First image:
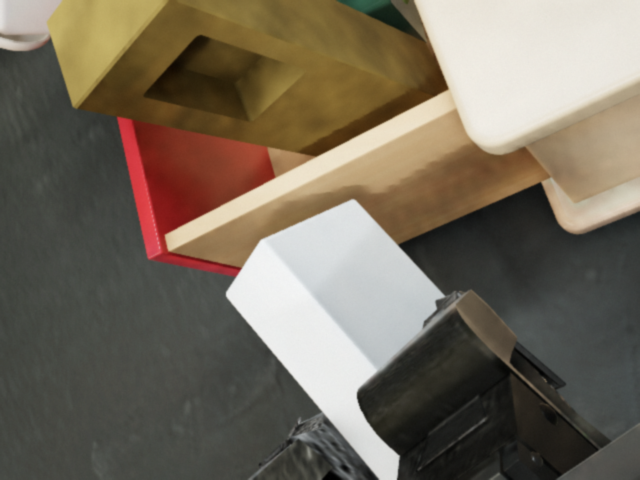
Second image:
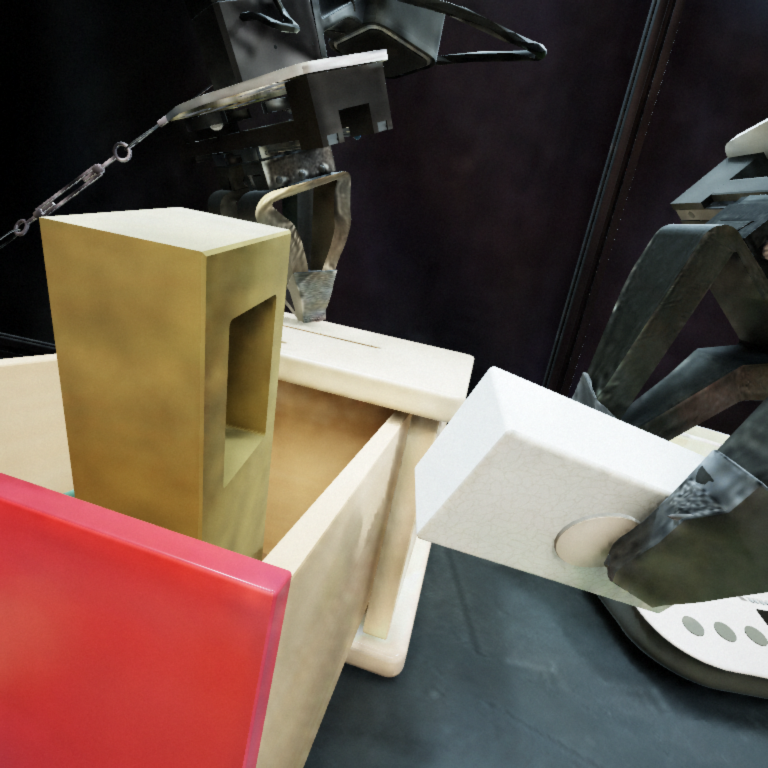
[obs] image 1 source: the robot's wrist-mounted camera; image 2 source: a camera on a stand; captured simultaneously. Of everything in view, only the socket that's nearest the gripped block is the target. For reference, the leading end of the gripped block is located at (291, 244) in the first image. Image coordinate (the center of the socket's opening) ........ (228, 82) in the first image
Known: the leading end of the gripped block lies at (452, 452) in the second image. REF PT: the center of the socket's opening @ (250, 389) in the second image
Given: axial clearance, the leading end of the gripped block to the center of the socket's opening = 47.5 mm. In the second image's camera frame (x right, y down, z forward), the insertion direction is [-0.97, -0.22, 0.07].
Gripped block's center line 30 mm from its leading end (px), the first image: (372, 335)
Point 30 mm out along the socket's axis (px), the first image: (266, 177)
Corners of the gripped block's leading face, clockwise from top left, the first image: (259, 238), (354, 196), (316, 248), (222, 295)
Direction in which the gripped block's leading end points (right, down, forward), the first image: [-0.65, -0.72, 0.24]
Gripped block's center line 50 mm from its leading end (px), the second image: (631, 518)
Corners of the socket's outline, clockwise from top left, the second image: (229, 320), (276, 293), (265, 436), (223, 490)
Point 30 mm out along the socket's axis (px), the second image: (378, 418)
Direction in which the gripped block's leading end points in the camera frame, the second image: [-0.91, -0.36, -0.23]
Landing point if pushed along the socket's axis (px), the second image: (245, 403)
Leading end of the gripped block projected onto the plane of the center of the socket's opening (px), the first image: (228, 91)
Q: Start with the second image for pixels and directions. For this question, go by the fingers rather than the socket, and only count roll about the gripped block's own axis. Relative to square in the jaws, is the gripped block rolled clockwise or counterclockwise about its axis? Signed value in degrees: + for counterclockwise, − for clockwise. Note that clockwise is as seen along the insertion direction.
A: 18
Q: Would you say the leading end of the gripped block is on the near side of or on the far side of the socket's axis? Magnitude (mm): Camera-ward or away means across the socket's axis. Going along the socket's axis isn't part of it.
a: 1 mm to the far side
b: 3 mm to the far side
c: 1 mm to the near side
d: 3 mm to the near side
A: c
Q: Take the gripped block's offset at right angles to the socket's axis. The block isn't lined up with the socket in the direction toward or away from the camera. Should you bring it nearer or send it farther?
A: Farther
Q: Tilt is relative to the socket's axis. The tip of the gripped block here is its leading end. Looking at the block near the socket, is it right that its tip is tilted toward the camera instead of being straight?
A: Yes
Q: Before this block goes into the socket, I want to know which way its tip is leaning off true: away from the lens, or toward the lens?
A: Toward the lens
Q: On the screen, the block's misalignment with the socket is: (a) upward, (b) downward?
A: (b) downward
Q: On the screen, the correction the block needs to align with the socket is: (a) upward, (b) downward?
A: (a) upward
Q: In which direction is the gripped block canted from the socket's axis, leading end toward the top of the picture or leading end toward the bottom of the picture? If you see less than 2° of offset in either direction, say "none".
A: Up
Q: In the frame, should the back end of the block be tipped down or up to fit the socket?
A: up
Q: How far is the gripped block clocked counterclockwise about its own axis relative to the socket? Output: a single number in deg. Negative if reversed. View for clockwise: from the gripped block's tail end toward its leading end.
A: 11
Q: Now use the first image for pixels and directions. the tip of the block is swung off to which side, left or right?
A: left
